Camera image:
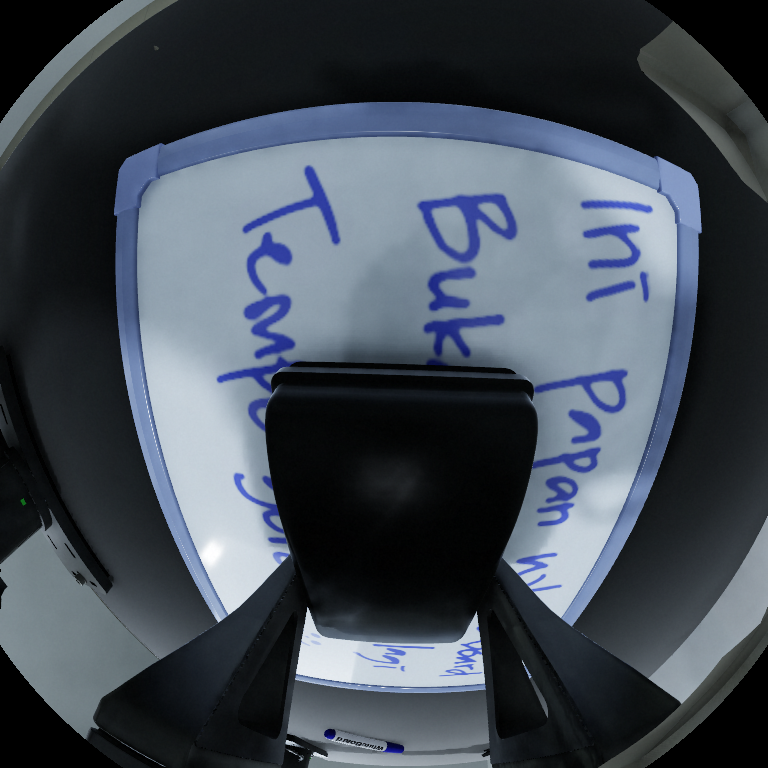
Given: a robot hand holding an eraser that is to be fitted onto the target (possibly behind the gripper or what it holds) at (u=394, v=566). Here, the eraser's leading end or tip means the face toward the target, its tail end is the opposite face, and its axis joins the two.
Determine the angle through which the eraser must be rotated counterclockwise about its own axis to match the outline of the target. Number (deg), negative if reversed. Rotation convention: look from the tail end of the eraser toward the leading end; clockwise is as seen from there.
0
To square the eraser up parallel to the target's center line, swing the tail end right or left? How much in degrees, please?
Left, 1 deg
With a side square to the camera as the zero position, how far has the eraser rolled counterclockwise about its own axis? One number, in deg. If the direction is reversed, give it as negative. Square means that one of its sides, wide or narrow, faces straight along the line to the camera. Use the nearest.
-1
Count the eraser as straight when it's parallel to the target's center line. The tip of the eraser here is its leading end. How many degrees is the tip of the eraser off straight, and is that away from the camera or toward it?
6°, toward the camera
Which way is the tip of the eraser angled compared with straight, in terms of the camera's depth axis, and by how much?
Toward the camera, 6°
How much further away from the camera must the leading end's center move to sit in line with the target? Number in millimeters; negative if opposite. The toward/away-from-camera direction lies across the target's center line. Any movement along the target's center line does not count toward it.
+24.3
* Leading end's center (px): x=395, y=534
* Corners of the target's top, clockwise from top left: x=142, y=176, x=680, y=195, x=513, y=680, x=257, y=664
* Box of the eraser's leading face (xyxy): [284, 361, 521, 611]
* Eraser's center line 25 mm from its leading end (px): x=392, y=604
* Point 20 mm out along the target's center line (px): x=392, y=610
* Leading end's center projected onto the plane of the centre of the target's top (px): x=396, y=519
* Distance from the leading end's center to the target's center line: 24.3 mm
